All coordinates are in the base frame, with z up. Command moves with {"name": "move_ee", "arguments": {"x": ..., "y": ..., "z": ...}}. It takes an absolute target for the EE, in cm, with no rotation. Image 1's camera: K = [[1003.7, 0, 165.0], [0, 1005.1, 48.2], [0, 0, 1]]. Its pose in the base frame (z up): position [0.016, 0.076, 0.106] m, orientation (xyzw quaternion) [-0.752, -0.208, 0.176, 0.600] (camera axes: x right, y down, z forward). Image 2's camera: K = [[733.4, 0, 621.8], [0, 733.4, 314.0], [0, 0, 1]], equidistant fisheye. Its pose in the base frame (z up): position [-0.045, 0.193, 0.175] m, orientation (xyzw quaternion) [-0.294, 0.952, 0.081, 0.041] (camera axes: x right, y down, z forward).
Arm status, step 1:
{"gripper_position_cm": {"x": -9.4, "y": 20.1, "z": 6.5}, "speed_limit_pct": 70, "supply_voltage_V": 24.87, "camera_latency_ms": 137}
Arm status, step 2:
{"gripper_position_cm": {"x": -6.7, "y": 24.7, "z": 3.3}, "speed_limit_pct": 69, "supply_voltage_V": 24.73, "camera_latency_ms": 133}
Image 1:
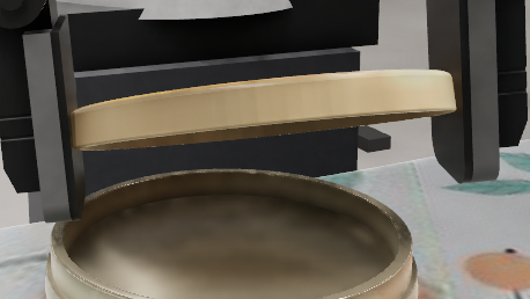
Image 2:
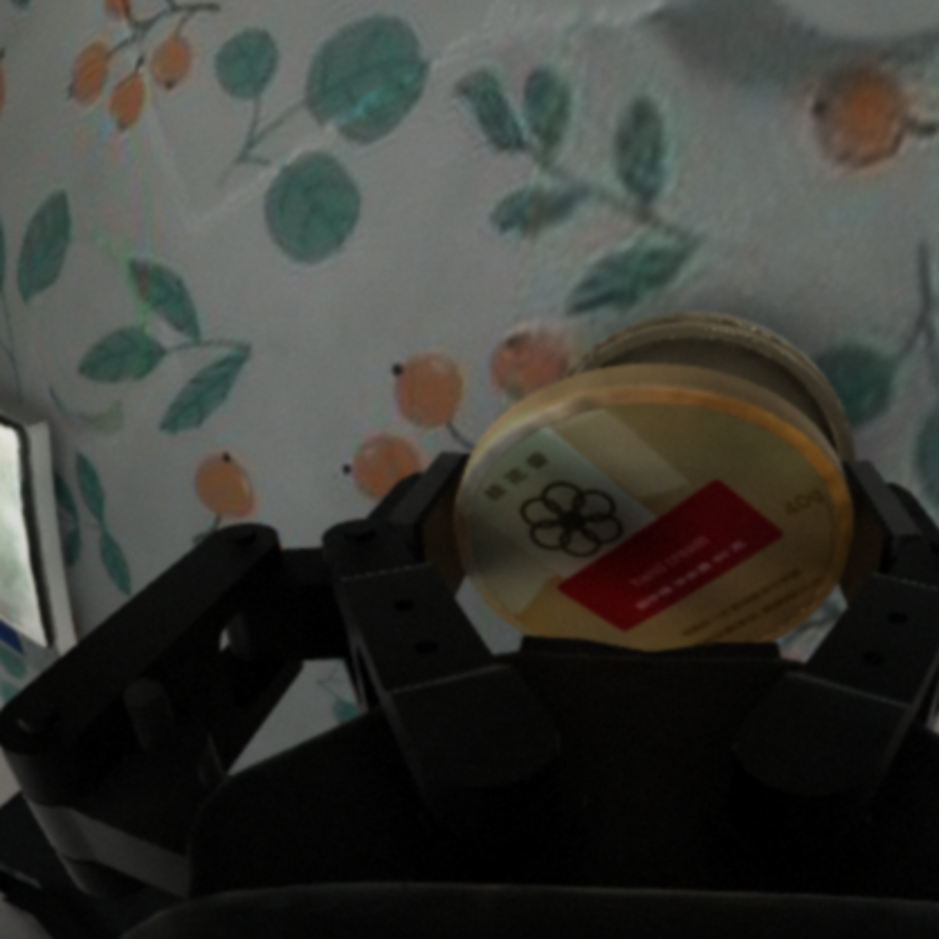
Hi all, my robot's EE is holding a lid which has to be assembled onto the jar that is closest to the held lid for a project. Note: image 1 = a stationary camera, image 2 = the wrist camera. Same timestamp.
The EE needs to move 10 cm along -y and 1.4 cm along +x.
{"name": "move_ee", "arguments": {"x": -5.3, "y": 14.7, "z": 3.3}}

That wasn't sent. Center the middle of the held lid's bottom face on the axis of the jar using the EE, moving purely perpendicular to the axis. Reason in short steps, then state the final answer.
Now at {"x": -6.7, "y": 24.7, "z": 3.3}
Move by {"x": -0.5, "y": -0.4, "z": 0.0}
x: -6.7 - 0.5 = -7.2
y: 24.7 - 0.4 = 24.3
z: 3.3 + 0.0 = 3.3
=> {"name": "move_ee", "arguments": {"x": -7.2, "y": 24.3, "z": 3.3}}
